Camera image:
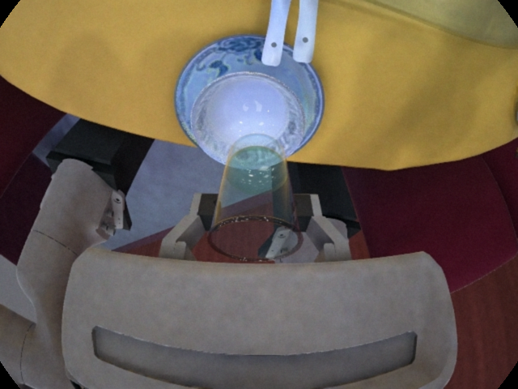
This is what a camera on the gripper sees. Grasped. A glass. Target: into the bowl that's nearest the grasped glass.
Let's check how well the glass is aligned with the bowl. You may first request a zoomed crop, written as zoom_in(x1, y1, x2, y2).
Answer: zoom_in(120, 0, 430, 310)
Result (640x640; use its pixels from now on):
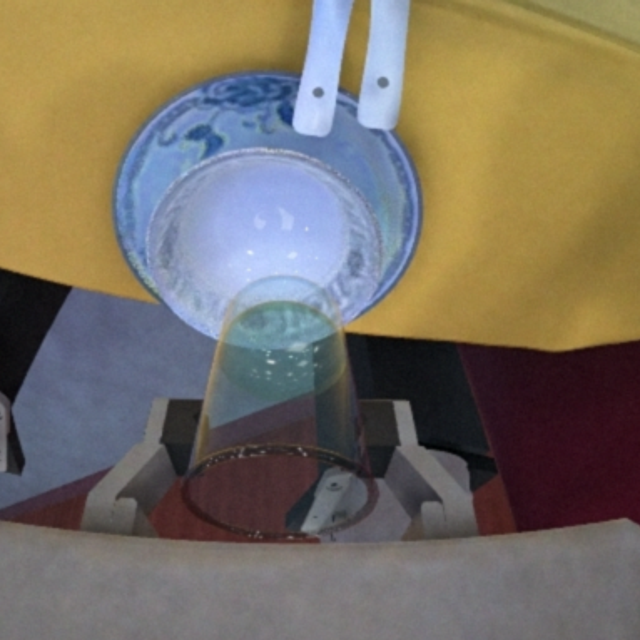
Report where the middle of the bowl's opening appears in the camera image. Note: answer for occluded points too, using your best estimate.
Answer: (263, 263)
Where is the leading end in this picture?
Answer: (283, 318)
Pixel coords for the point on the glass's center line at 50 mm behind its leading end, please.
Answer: (280, 431)
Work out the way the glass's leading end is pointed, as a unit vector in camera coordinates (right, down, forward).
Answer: [0.01, -0.77, 0.64]
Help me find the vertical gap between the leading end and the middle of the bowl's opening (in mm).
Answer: 53.4 mm
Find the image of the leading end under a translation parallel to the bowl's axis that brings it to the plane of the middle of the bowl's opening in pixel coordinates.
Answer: (284, 243)
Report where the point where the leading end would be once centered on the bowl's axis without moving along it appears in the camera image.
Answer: (257, 340)
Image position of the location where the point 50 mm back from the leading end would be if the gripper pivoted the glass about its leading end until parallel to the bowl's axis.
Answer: (281, 432)
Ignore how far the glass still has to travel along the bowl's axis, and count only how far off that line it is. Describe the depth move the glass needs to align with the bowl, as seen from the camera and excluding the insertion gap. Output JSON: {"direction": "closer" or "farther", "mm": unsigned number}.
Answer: {"direction": "farther", "mm": 11.5}
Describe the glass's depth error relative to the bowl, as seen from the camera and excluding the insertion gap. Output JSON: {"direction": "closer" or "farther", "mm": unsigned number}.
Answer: {"direction": "closer", "mm": 11.5}
